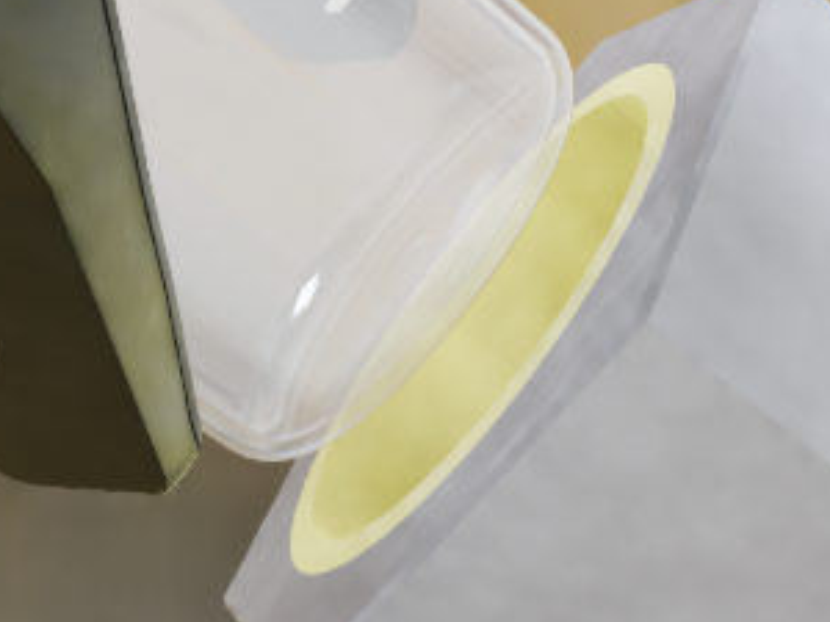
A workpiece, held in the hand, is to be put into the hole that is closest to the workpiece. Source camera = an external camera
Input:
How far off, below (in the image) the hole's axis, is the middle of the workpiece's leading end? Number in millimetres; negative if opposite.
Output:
-0.7
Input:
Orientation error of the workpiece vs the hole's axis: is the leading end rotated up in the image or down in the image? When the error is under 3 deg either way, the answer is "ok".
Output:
ok
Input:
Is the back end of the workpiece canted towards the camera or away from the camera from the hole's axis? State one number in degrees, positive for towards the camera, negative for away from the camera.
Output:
3
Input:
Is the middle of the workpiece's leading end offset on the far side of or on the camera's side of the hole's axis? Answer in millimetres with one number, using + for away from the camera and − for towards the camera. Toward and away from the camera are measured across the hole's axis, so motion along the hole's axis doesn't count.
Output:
-0.3
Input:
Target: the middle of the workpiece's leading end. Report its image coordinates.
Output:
(426,270)
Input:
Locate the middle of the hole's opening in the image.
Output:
(470,313)
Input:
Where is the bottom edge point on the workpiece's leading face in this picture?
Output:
(282,461)
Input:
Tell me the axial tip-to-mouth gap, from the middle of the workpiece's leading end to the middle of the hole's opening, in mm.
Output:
5.0 mm
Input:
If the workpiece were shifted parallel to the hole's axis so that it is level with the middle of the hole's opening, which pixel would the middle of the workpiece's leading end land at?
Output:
(476,307)
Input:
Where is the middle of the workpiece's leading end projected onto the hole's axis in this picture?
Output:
(421,277)
